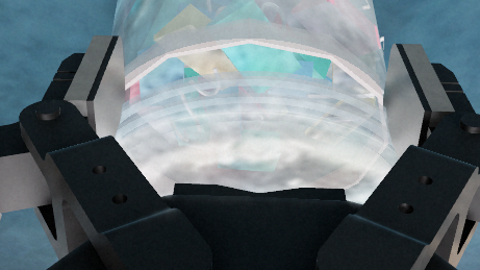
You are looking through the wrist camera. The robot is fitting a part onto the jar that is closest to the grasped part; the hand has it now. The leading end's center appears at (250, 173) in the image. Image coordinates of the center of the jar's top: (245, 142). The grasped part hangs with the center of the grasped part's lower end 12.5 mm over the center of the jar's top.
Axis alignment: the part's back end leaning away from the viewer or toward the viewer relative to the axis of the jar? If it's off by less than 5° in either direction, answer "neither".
neither

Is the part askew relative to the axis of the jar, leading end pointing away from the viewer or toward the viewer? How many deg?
toward, 3.4°
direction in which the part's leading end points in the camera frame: [0.03, -0.80, 0.60]

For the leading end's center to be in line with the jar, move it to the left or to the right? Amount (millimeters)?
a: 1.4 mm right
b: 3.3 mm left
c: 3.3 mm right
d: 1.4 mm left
d

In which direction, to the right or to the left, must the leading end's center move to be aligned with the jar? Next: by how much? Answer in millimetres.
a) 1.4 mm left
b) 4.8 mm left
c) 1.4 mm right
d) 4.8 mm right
a
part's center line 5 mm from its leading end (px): (250, 187)
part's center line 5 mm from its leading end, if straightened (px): (250, 186)
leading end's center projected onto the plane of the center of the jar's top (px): (249, 141)
